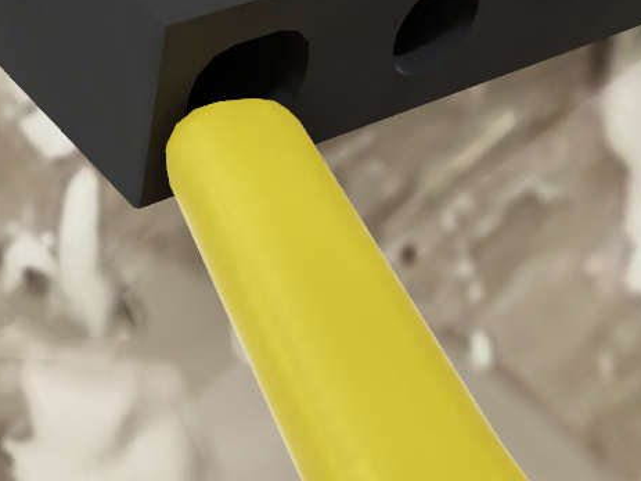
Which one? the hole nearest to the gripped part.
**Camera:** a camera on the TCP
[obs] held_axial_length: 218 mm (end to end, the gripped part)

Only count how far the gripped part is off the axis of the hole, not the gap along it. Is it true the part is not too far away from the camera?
Yes

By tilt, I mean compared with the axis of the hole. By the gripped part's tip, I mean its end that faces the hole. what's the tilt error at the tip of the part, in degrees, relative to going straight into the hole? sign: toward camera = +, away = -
-12°

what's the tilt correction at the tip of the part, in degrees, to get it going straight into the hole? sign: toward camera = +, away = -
+12°

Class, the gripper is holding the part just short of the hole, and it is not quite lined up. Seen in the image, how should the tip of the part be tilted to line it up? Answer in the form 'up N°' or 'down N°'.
down 13°

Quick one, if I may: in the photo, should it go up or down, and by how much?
Up, 5.4 mm

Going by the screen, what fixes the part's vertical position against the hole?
Bring it higher

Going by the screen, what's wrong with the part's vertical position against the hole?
It's low
